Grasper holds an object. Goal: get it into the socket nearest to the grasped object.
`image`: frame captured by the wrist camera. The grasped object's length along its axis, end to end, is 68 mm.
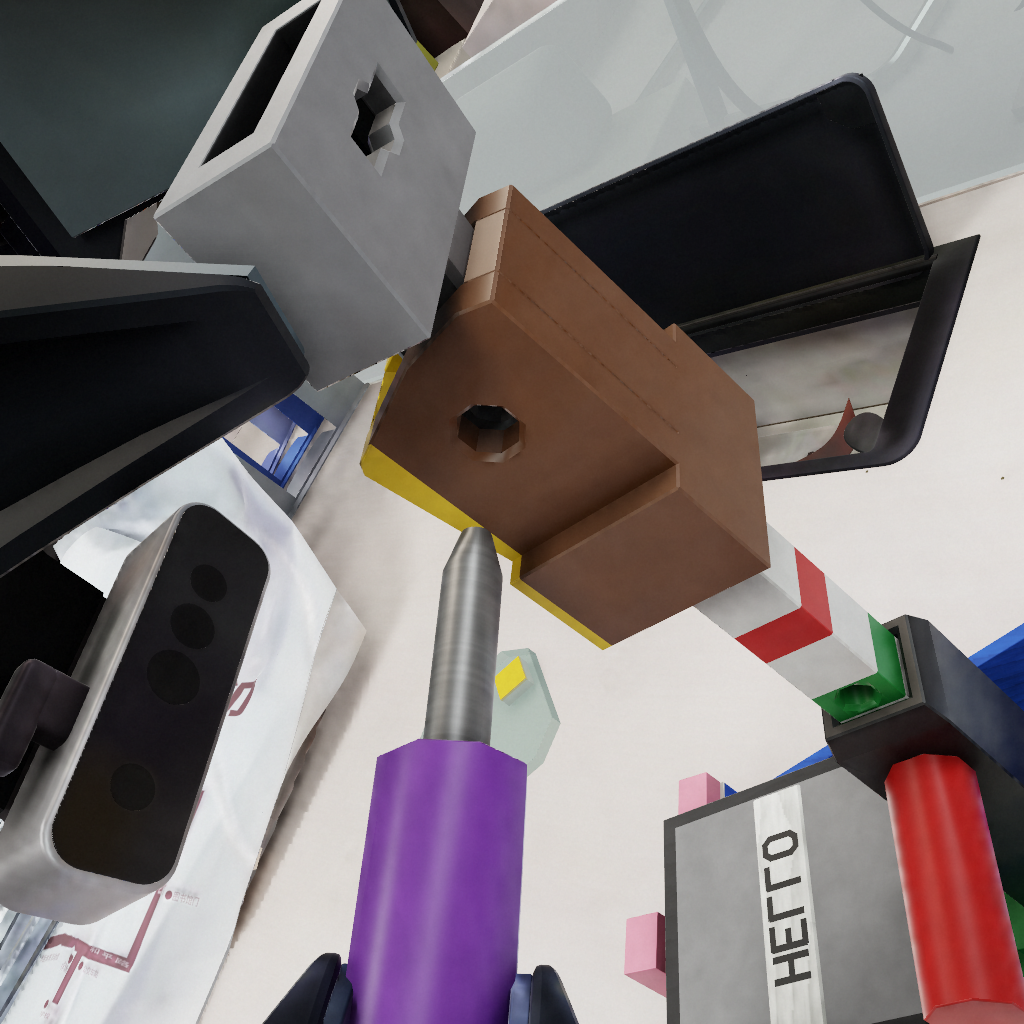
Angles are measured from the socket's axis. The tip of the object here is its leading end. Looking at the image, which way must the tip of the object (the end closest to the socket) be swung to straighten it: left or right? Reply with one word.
right
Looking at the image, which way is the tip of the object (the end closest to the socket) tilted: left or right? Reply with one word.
left
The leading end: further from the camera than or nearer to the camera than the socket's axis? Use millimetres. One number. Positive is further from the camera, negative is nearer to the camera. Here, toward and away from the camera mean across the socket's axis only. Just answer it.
8.8
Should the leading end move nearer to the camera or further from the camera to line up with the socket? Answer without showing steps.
nearer
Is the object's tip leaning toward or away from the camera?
It's leaning toward the camera.
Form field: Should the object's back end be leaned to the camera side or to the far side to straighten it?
The back end should be leaned 6° to the camera side.
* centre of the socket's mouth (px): (487, 433)
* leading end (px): (476, 534)
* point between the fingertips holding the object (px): (438, 1011)
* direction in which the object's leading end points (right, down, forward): [0.06, -0.79, 0.60]
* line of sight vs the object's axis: 54 degrees
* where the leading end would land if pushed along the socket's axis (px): (483, 486)
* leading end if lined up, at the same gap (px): (480, 481)
